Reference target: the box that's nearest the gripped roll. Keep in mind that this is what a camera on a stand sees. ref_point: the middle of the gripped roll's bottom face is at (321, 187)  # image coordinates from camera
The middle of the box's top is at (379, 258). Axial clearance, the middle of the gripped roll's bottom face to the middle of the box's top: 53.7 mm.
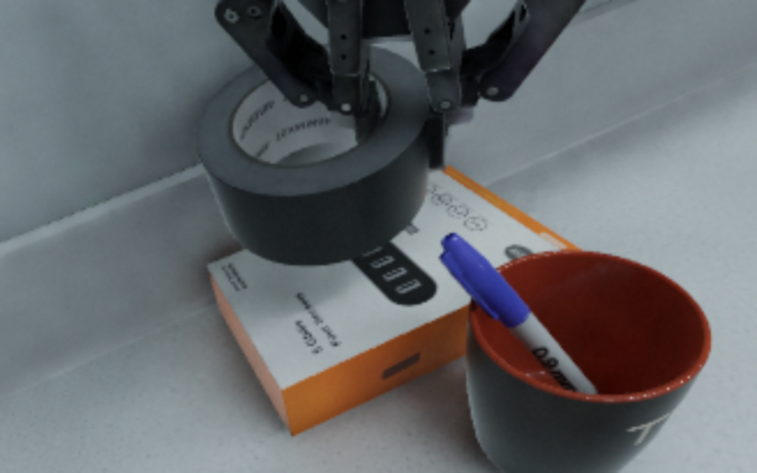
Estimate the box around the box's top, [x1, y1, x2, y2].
[205, 164, 585, 390]

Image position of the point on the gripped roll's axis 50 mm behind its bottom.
(307, 112)

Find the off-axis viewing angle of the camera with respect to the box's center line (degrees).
51.1°

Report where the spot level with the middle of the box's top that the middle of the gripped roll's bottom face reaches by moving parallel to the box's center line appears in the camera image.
(330, 260)

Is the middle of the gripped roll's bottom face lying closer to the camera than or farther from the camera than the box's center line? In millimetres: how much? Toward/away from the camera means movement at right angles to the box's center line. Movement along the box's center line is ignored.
Can't tell exactly from this view: somewhere between 0.0 mm and 10.0 mm farther. A closer look or another angle would help.

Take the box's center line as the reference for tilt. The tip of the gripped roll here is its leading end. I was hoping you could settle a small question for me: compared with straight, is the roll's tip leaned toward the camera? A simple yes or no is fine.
No
